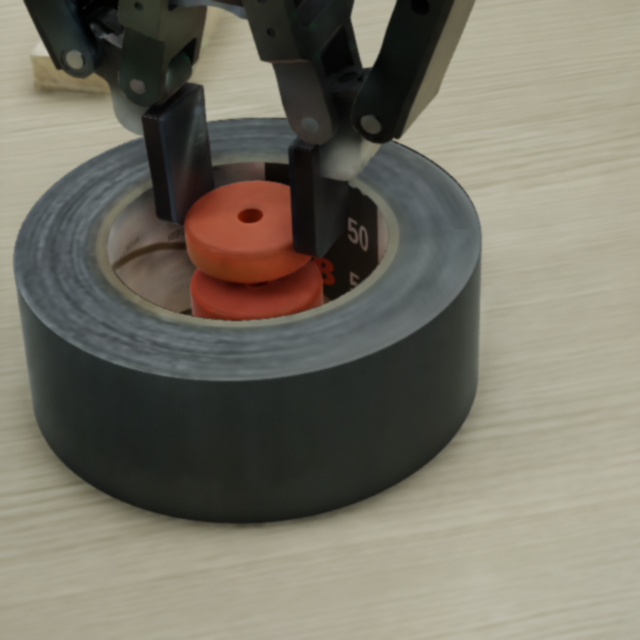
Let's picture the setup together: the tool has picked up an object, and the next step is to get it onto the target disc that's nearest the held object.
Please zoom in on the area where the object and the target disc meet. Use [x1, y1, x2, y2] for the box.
[110, 150, 330, 370]
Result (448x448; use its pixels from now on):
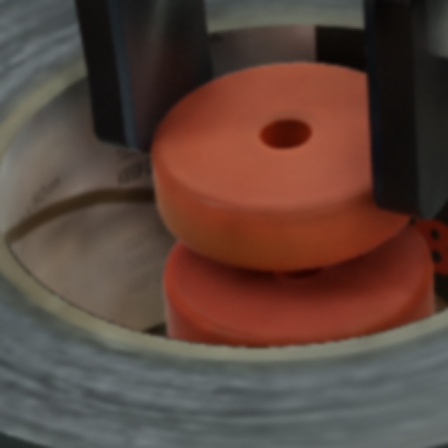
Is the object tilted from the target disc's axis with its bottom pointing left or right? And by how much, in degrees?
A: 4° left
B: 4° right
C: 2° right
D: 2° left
C
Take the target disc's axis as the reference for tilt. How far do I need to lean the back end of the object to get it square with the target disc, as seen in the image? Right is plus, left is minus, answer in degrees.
2°
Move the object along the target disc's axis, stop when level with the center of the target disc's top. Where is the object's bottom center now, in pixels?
[293, 222]
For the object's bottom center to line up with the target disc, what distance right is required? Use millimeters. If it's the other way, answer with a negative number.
0
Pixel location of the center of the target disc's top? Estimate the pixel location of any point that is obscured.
[297, 263]
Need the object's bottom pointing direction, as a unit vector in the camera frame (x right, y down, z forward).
[0.06, 0.79, 0.61]
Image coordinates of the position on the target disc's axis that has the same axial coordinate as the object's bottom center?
[295, 235]
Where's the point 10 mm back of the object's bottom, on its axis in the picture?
[285, 135]
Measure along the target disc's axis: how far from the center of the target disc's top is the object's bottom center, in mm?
5 mm
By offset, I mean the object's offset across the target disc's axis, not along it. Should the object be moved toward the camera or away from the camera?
toward the camera
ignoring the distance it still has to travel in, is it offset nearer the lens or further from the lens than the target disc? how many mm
further from the lens, 10 mm
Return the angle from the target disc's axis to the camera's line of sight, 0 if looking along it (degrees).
55°
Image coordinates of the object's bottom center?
[291, 195]
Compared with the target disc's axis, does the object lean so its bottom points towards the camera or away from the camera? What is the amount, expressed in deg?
away, 1°
